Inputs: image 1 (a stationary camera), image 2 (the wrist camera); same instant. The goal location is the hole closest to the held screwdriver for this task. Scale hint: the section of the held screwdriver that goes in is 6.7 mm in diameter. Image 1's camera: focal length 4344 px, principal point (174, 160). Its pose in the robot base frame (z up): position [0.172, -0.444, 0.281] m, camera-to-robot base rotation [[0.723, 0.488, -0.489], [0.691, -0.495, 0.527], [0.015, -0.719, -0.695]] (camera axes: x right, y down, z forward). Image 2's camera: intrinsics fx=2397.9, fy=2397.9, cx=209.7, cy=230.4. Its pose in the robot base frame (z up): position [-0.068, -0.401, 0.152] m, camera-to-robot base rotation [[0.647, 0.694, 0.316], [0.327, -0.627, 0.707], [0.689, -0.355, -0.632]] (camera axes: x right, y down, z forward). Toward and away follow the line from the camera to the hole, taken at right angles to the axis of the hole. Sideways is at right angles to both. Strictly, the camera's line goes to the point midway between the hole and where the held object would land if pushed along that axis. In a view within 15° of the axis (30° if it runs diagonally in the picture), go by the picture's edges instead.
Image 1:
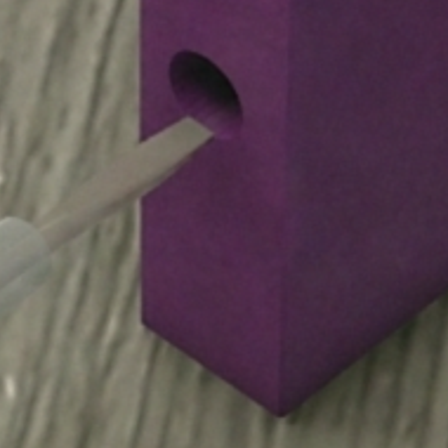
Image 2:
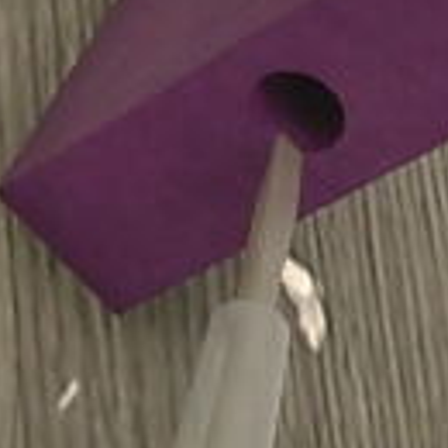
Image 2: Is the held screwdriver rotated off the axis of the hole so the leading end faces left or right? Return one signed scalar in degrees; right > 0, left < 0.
-8.8
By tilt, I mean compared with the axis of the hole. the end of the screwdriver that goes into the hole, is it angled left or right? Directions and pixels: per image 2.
left
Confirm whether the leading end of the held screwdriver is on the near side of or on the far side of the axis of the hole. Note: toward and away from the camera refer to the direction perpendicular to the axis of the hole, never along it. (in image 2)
far side
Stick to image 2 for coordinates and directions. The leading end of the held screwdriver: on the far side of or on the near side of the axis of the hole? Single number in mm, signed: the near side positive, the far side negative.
-1.8
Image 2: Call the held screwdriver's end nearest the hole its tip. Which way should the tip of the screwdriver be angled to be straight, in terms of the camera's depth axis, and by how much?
Toward the camera, 5.1°
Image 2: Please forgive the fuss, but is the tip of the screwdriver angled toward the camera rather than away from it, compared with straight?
No
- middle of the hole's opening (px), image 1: (205, 95)
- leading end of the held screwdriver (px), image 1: (201, 127)
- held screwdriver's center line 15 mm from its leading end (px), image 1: (89, 205)
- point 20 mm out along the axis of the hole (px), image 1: (36, 215)
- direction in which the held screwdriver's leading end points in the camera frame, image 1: [0.61, -0.43, 0.67]
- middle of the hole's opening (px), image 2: (296, 112)
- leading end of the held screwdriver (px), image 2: (290, 145)
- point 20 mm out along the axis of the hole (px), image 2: (220, 263)
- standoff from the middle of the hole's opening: 2.1 mm
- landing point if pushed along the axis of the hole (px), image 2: (297, 130)
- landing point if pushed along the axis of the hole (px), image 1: (218, 114)
